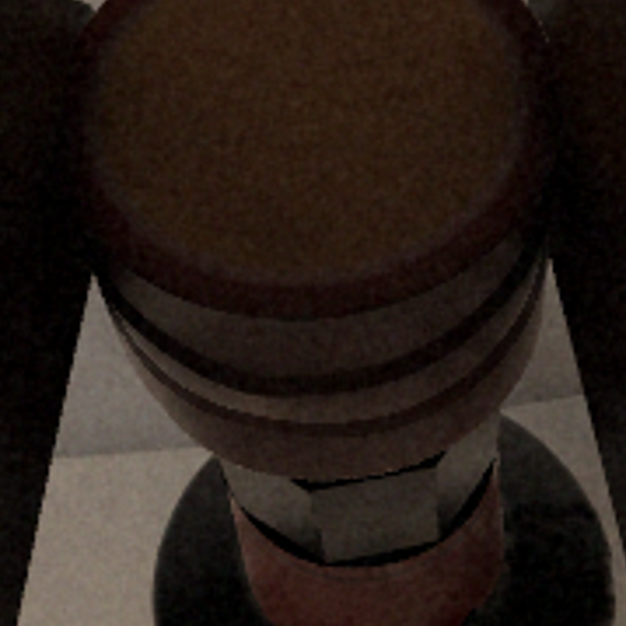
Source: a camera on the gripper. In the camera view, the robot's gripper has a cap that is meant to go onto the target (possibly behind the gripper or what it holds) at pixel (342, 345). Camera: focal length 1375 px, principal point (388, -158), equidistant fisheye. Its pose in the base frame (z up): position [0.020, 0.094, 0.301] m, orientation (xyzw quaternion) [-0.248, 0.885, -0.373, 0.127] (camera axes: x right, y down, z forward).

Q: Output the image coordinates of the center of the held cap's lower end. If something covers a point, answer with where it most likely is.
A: (330, 294)

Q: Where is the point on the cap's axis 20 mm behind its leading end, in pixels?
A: (308, 135)

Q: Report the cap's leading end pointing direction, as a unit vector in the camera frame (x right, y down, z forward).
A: [0.04, 0.76, 0.65]

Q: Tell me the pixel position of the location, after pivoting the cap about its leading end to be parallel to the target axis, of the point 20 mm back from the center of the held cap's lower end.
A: (307, 148)

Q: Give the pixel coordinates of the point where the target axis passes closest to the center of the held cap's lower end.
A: (329, 264)

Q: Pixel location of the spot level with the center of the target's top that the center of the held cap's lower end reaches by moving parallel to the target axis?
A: (343, 372)

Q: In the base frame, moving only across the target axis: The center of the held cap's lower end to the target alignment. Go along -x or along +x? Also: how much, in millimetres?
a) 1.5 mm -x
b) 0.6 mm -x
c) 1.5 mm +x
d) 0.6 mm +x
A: c

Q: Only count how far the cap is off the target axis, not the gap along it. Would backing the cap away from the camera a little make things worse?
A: No

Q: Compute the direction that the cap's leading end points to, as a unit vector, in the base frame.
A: [-0.02, 0.04, -1.00]

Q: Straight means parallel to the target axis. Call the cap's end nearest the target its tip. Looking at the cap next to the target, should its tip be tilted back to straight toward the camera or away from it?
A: Its tip should be tilted back away from the camera.

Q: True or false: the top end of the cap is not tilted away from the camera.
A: False

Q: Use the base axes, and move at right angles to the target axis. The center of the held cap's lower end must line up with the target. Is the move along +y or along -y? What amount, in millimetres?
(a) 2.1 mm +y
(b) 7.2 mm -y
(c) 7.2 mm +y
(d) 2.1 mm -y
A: d

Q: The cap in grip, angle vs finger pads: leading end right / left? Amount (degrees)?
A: Right, 1°

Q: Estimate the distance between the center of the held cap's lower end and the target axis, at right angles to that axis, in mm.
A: 2.6 mm
